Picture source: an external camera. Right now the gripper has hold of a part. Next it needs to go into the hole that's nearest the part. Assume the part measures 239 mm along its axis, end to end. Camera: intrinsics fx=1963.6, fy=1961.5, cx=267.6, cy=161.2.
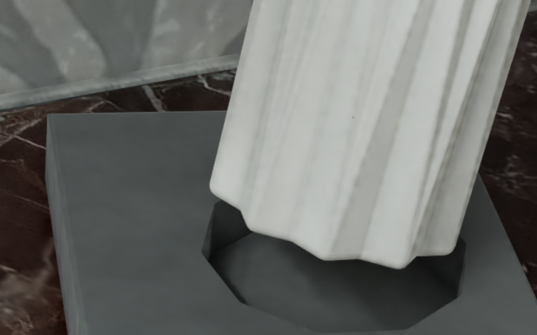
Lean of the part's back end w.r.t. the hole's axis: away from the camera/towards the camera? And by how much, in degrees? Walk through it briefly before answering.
If it were straight, the part would be seen about 55° from end-on
It's seen about 67° from end-on
Its back end leans 67 - 55 = 12° away from the camera, so its lower end points towards the camera
=> away, 12 degrees

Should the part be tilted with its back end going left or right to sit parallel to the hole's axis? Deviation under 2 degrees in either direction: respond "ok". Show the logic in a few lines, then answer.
Lower end at (332, 210)
50 mm back along its center line: (371, 67)
If it were straight, that would be at (350, 78)
The difference has a component of 19.0 px right
At about 3.25 px/mm, that's 19.0 / 3.25 = 5.8 mm
Its back end leans asin(5.8 / 50) = 7° that way, so its lower end points left
=> left

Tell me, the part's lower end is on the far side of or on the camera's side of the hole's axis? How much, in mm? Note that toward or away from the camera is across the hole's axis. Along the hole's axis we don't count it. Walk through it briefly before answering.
Lower end at (332, 210), hole at (335, 248)
Gap along the axis ≈ 18.1 mm
Pushed straight in, it lands at (325, 255)
Its miss has a component of 8.9 px towards the camera
Scale that way ≈ 1.83 px/mm
Offset = 8.9 / 1.83 = 4.9 mm
=> camera's side, 4.9 mm

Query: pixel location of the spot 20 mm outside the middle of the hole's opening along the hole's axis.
(342, 198)

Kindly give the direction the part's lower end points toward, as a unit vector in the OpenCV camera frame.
[-0.23, 0.90, 0.38]
